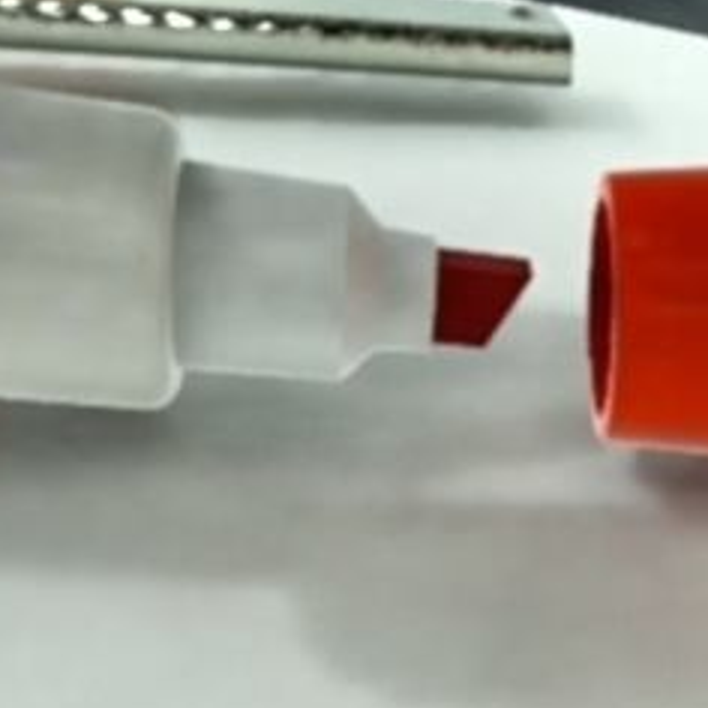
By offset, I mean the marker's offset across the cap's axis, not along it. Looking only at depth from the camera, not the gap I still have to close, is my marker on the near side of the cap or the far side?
It's on the far side.
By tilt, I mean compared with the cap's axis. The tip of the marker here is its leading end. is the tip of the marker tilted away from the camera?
yes
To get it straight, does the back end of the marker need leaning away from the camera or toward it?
Away from the camera
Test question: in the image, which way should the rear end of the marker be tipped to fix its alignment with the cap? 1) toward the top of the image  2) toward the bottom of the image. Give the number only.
2
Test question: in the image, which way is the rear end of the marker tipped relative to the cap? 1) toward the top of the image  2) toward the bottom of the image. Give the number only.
1
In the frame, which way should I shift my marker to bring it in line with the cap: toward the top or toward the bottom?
bottom
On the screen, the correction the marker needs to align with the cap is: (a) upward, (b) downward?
(b) downward
